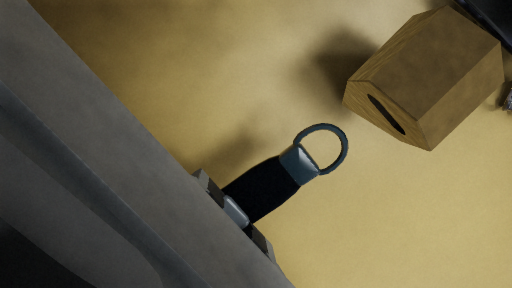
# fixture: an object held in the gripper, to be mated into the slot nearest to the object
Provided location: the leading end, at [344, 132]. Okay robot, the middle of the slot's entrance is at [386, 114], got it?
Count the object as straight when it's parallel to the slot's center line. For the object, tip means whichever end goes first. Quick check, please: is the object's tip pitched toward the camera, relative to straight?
Yes
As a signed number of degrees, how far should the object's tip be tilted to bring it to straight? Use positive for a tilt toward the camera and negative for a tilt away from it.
-9°
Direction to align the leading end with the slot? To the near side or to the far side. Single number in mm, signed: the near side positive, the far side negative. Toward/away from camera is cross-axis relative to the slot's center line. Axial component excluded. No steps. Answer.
-3.2
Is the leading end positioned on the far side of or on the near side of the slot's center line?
Near side
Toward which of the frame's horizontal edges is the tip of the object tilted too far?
Toward the bottom edge
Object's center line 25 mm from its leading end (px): [291, 169]
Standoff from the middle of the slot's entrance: 16.5 mm
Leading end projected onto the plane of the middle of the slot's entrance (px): [375, 102]
